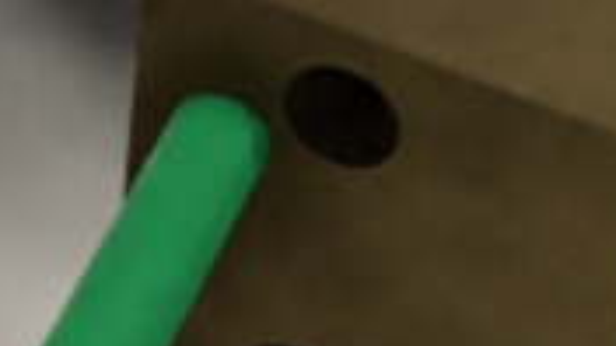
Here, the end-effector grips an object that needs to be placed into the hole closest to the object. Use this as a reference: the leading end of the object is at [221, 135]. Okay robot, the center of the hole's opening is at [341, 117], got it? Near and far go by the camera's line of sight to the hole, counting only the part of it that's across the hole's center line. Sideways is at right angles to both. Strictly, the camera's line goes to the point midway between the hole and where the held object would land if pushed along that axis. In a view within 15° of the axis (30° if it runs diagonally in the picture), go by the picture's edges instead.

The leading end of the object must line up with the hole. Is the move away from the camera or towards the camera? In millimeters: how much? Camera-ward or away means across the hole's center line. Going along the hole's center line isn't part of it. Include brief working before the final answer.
Leading end at [221, 135], hole at [341, 117]
Gap along the axis ≈ 3.4 mm
Pushed straight in, it lands at [238, 112]
Its miss has a component of 53.9 px away from the camera
Scale that way ≈ 9.06 px/mm
Offset = 53.9 / 9.06 = 5.9 mm
Answer: Towards, 5.9 mm
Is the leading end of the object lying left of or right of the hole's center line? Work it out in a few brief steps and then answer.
Leading end at [221, 135], hole at [341, 117]
Gap along the axis ≈ 3.4 mm
Pushed straight in, it lands at [238, 112]
Its miss has a component of 87.6 px left
Scale that way ≈ 12.7 px/mm
Offset = 87.6 / 12.7 = 6.9 mm
Answer: Left
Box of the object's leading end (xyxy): [172, 95, 270, 174]
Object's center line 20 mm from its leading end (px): [135, 297]
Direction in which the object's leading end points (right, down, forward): [0.12, -0.70, 0.71]
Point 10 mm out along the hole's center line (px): [294, 188]
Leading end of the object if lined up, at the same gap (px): [325, 141]
